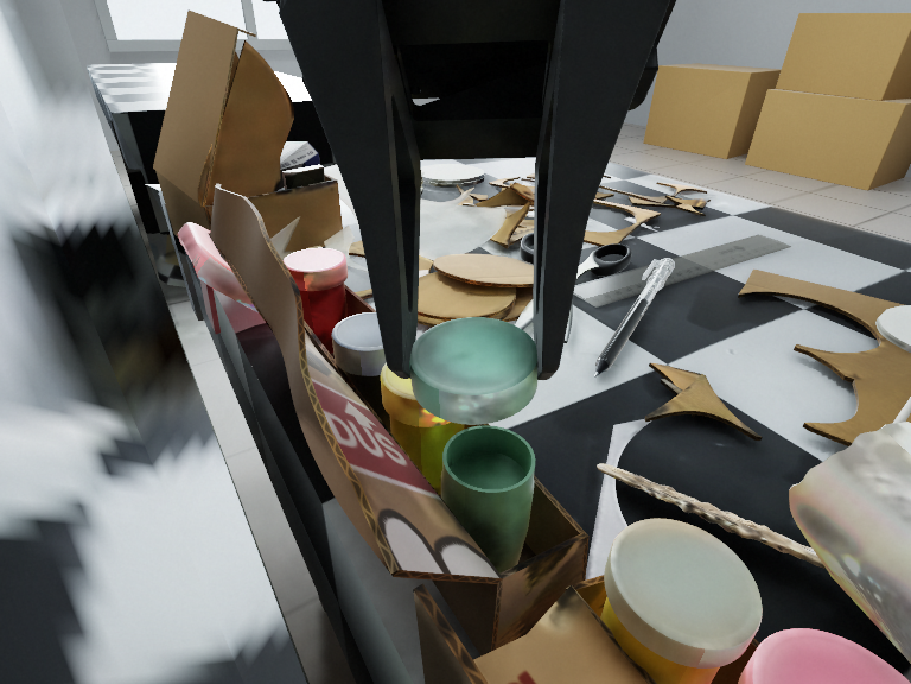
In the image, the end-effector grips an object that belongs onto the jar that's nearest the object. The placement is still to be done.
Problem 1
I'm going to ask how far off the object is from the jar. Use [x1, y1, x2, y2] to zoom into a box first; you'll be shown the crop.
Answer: [390, 330, 620, 560]
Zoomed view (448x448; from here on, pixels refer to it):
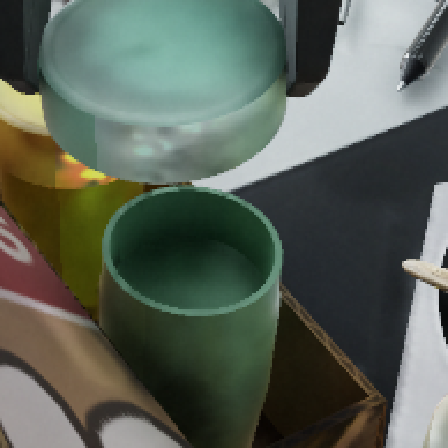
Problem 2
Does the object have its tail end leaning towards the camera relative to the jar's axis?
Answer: yes
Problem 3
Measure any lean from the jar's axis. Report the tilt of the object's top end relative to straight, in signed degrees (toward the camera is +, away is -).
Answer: +4°
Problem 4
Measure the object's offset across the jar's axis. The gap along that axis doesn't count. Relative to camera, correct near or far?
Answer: Far
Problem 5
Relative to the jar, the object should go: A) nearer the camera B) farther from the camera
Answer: B
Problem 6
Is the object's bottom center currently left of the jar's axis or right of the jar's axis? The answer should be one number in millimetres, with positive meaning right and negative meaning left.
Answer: -4.8
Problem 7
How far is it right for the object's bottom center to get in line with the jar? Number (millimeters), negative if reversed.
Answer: 4.8
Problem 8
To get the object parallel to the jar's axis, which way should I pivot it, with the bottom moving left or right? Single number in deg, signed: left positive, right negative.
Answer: 3
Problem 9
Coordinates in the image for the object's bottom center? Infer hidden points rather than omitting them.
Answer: (163, 98)
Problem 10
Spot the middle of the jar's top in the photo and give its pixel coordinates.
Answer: (192, 245)
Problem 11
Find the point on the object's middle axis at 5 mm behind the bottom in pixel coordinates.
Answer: (162, 67)
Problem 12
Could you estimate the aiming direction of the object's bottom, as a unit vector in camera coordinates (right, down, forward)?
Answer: [0.05, 0.81, 0.59]
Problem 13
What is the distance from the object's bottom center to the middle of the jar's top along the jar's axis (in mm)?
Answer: 25.9 mm
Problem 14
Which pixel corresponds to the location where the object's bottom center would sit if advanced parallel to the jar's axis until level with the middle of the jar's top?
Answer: (157, 248)
